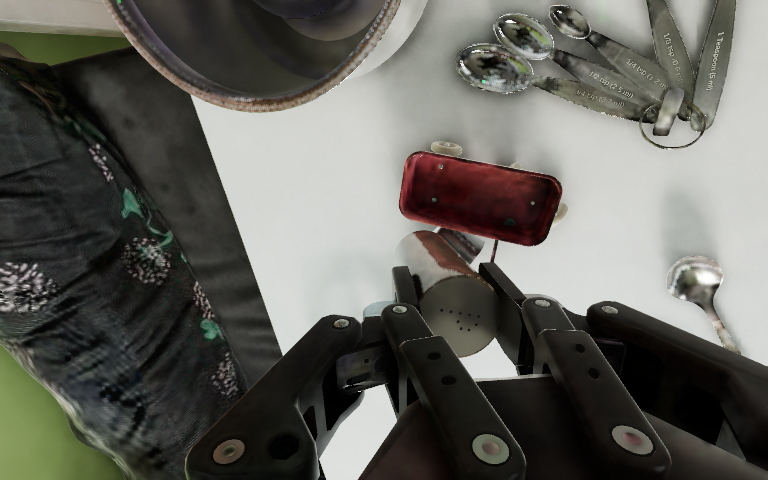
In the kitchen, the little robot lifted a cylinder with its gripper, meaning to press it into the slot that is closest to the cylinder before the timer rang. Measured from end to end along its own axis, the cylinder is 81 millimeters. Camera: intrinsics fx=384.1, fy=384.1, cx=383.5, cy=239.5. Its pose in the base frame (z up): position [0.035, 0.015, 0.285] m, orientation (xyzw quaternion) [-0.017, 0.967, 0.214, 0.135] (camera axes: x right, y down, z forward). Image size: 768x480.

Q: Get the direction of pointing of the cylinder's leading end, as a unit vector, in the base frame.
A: [0.33, 0.20, -0.92]
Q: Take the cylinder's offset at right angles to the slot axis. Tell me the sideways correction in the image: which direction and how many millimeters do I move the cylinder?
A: Right, 19.8 mm
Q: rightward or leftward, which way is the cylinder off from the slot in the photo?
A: leftward
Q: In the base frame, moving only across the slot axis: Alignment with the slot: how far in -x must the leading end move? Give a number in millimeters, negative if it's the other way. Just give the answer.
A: 25.0
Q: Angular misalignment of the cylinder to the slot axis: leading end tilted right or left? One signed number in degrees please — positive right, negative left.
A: -16.2
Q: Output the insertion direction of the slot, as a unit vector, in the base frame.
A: [0.00, 0.00, -1.00]
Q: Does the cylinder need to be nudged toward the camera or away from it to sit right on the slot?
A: Toward it
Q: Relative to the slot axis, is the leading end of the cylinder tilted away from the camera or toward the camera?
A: away
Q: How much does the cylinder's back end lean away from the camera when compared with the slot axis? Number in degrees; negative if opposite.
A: -16.4
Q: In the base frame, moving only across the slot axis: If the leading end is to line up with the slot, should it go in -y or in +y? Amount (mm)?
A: -y, 20.0 mm
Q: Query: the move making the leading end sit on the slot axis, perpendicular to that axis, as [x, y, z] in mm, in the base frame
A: [-25.0, -20.0, 0.0]
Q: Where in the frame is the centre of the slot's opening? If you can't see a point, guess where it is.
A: (475, 199)
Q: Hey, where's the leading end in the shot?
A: (422, 258)
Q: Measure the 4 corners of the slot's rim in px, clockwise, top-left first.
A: (409, 152), (563, 181), (540, 247), (399, 215)
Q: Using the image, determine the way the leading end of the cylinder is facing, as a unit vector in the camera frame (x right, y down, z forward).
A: [-0.07, -0.22, 0.97]
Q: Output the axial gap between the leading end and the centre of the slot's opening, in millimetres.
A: 49.5 mm
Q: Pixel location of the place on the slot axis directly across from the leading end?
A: (469, 229)
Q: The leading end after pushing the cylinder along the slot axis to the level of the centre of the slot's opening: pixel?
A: (435, 225)
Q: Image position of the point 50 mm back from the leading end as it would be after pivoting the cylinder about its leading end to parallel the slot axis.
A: (402, 307)
